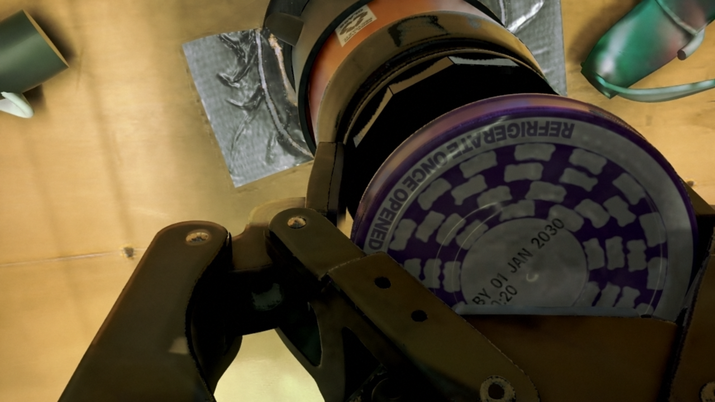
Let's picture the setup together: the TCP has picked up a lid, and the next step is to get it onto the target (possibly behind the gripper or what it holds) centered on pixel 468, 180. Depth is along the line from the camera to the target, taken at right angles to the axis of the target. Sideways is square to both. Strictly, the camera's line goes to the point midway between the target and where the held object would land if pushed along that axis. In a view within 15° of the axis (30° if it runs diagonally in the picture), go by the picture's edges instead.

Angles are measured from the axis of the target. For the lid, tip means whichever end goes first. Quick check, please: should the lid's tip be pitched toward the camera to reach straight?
Yes

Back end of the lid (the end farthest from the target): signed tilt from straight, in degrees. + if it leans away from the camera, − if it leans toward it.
-9.2°

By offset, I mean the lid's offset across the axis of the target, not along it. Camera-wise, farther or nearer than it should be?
Farther

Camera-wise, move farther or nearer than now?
Nearer

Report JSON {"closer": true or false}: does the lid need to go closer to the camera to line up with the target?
{"closer": true}

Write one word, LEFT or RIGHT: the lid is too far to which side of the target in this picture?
LEFT

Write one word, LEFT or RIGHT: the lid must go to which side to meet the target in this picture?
RIGHT

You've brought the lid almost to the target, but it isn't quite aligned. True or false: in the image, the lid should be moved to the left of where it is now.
False

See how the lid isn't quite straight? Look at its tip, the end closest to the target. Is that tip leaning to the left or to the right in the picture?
Right

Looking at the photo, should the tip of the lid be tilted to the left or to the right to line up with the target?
To the left.

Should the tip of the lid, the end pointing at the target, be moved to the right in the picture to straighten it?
No
